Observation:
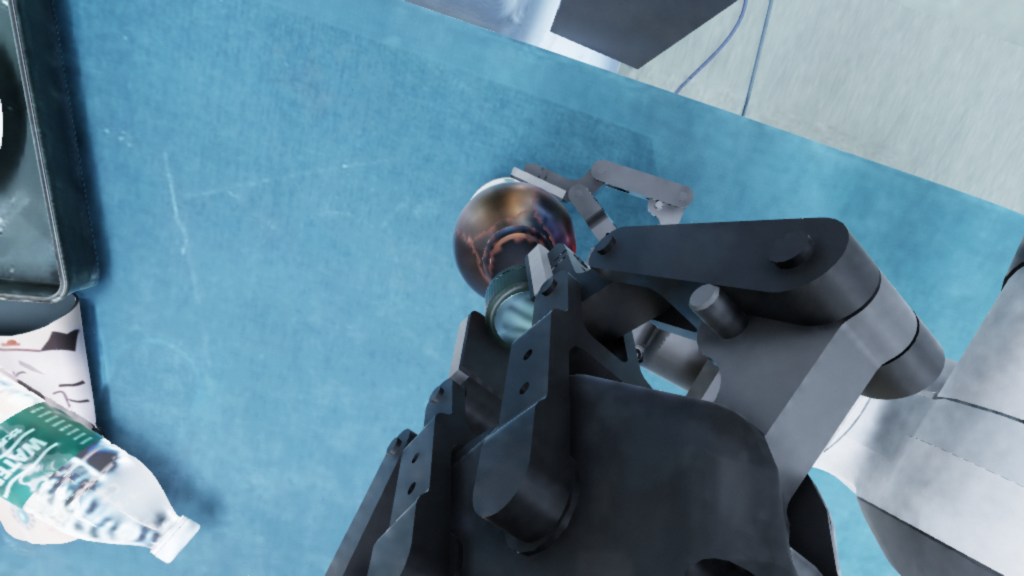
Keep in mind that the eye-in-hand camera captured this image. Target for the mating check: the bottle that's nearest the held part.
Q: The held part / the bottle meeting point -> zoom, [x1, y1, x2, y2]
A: [420, 170, 600, 350]
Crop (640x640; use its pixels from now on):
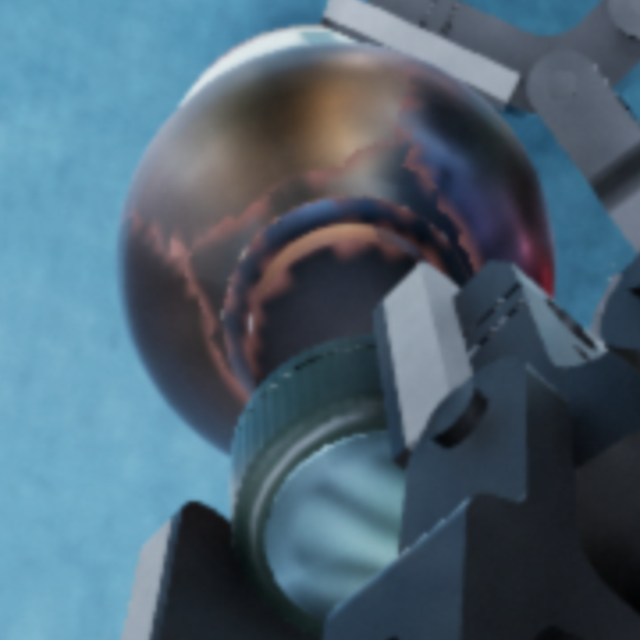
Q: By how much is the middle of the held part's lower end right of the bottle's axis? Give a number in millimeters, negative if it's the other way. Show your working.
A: Leading end at [365, 453], bottle at [356, 348]
Gap along the axis ≈ 19.9 mm
Pushed straight on, it lands at [354, 406]
Its miss has a component of 1.6 px left
Scale that way ≈ 8.49 px/mm
Offset = 1.6 / 8.49 = 0.2 mm
Answer: -0.2
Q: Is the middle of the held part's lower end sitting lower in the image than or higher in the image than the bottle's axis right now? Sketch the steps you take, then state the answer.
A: Leading end at [365, 453], bottle at [356, 348]
Gap along the axis ≈ 19.9 mm
Pushed straight on, it lands at [354, 406]
Its miss has a component of 58.4 px down in the image
Scale that way ≈ 8.27 px/mm
Offset = 58.4 / 8.27 = 7.1 mm
Answer: lower
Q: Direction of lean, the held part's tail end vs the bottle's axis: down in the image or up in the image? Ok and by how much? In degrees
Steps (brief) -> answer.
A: Leading end at [365, 453]
10 mm back along its center line: [376, 503]
If it were straight, that would be at [372, 482]
The difference has a component of 22.8 px down in the image
At about 9.53 px/mm, that's 22.8 / 9.53 = 2.4 mm
Its tail end leans asin(2.4 / 10) = 14° that way, so its leading end points up in the image
Answer: down, 14 deg
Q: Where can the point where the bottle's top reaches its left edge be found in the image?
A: [248, 349]
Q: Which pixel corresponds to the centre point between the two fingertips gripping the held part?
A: [357, 490]
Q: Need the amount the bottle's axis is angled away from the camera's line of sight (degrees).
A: 13 deg
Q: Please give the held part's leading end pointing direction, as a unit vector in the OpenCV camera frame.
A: [-0.09, -0.48, 0.87]
